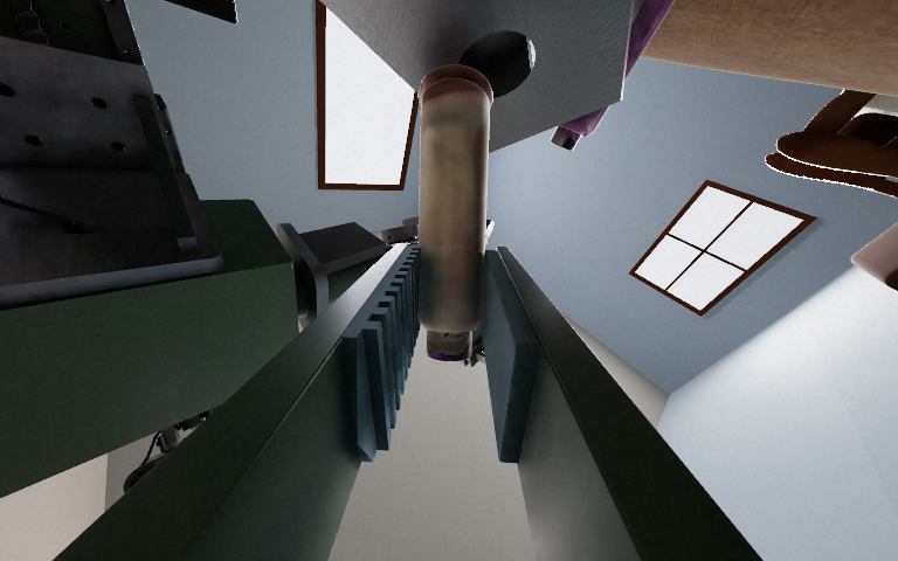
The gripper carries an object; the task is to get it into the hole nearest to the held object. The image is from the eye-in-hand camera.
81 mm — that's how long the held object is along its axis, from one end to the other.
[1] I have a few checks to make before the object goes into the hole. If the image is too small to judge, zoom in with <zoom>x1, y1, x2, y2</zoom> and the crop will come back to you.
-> <zoom>220, 0, 690, 470</zoom>
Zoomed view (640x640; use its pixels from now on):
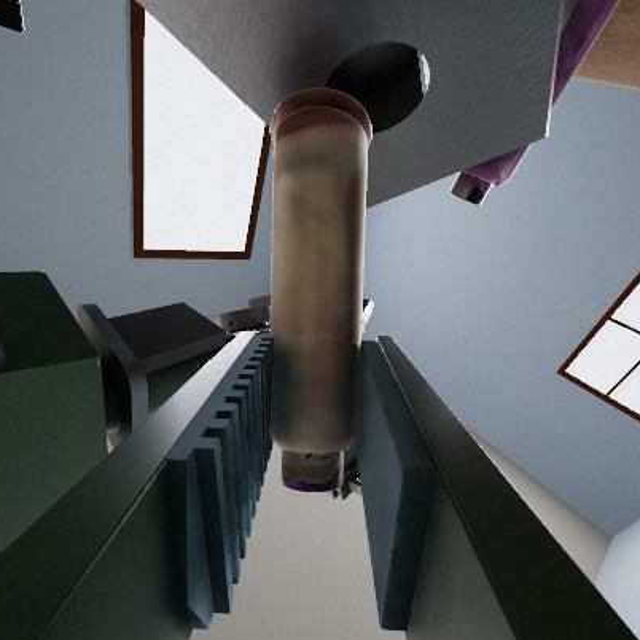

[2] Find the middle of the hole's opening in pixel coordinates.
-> (374, 95)

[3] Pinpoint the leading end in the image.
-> (321, 129)

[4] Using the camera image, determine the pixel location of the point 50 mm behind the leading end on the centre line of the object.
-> (315, 346)

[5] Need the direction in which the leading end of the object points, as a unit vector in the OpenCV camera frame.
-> [0.03, -1.00, 0.02]

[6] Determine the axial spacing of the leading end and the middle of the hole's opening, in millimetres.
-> 8.0 mm

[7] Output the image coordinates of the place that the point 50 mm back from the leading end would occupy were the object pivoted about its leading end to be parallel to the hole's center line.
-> (349, 344)

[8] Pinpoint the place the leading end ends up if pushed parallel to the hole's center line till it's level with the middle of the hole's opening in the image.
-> (317, 96)

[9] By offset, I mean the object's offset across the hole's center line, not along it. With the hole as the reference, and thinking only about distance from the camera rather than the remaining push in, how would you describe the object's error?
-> Closer to the camera than the target

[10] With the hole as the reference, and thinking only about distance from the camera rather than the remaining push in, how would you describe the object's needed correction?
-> Further from the camera
